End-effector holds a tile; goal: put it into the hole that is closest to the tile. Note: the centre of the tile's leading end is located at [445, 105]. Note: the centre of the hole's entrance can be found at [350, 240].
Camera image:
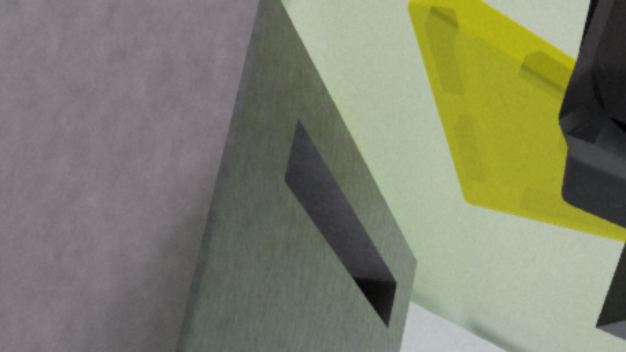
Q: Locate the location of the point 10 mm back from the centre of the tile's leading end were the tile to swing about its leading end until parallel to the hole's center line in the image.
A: [509, 108]
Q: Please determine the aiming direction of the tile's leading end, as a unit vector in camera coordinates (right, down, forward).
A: [-0.84, -0.28, 0.47]
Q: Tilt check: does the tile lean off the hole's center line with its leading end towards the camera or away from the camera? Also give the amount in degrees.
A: 3° away
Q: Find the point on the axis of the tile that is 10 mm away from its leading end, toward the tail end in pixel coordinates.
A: [507, 118]
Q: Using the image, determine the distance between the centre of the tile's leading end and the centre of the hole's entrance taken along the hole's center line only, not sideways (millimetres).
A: 13
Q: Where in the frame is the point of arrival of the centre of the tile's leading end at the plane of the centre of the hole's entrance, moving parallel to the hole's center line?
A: [365, 101]
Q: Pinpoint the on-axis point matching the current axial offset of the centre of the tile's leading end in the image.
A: [428, 248]
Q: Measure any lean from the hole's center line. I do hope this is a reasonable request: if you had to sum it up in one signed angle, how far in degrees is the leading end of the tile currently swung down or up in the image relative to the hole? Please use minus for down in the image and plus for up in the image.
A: +9°
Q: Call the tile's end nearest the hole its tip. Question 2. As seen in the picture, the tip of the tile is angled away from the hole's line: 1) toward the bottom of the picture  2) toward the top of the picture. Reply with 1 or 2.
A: 2
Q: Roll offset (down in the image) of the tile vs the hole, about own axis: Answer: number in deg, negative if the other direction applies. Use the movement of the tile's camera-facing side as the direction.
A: -1
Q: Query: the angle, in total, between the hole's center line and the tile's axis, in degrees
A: 9
